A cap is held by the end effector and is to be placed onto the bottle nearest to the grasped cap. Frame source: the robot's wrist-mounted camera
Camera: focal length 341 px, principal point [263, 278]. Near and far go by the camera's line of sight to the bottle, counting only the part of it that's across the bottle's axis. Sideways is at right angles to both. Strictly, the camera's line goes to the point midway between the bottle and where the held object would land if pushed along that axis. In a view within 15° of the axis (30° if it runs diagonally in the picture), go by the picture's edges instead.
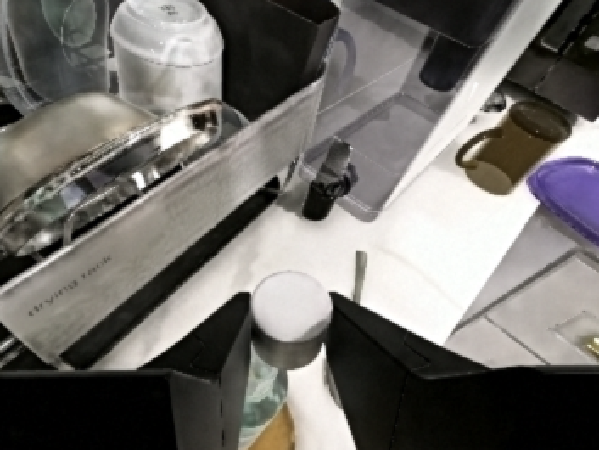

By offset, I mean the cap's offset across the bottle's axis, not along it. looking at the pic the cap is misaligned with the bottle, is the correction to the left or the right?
to the left
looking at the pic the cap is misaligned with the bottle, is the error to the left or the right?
to the right
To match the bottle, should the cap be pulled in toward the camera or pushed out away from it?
Pulled in
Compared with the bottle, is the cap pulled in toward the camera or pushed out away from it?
Pushed out
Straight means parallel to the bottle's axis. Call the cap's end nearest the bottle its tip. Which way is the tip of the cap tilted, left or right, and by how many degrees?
Right, 8.5 degrees
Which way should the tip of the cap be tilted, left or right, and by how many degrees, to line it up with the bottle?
Left, 8.5 degrees
